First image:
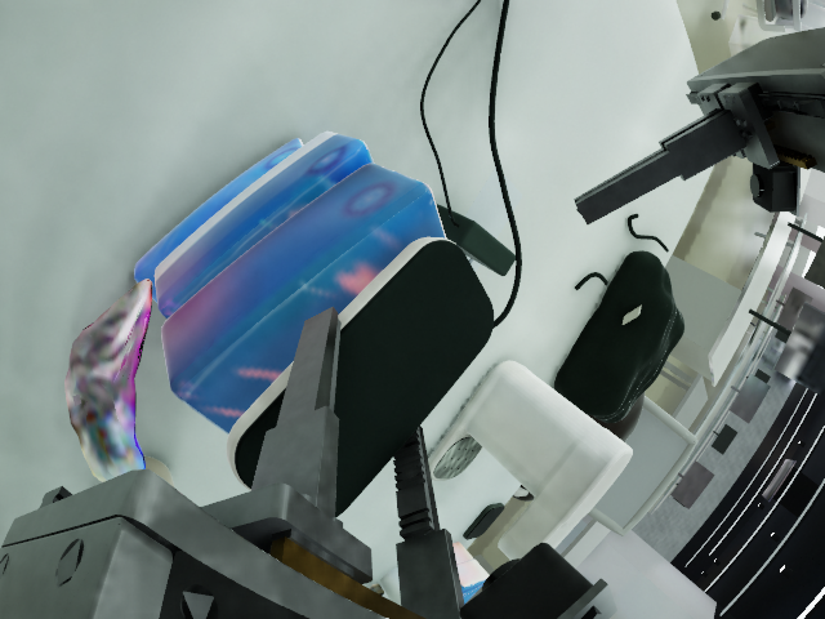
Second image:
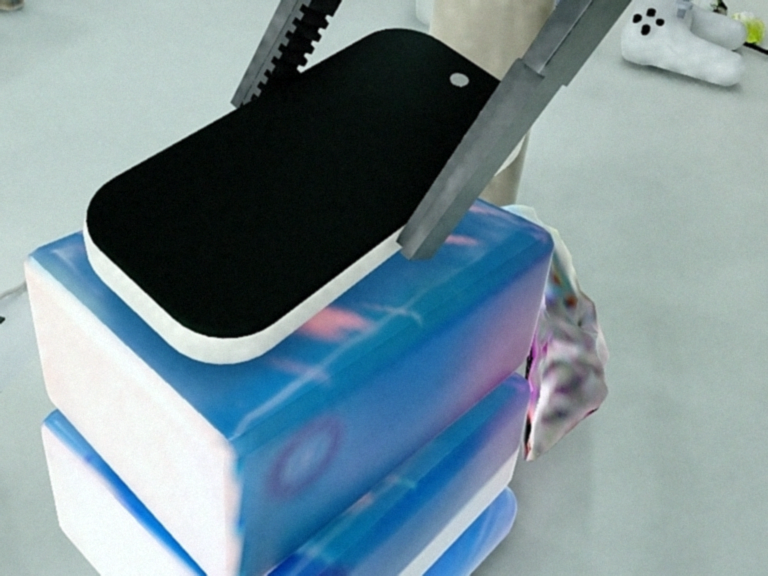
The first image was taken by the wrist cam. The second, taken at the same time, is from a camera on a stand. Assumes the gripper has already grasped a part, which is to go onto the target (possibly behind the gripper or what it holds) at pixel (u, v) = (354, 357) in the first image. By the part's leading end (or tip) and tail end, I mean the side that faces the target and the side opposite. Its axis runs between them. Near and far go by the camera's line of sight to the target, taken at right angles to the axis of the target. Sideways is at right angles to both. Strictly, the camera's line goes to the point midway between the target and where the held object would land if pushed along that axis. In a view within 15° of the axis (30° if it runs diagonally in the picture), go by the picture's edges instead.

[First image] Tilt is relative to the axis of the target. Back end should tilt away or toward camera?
away
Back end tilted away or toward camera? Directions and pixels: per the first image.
toward
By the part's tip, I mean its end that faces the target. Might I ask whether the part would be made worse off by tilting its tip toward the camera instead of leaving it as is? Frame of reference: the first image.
No
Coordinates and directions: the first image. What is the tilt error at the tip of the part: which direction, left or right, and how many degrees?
Left, 11.7°
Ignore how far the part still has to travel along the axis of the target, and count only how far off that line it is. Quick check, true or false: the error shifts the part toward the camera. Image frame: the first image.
True
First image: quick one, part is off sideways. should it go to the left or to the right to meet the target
to the right
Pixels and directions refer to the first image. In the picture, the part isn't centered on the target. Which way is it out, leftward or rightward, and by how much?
Leftward, 1.5 mm
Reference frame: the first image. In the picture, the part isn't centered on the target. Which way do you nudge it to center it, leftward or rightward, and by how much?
Rightward, 1.5 mm
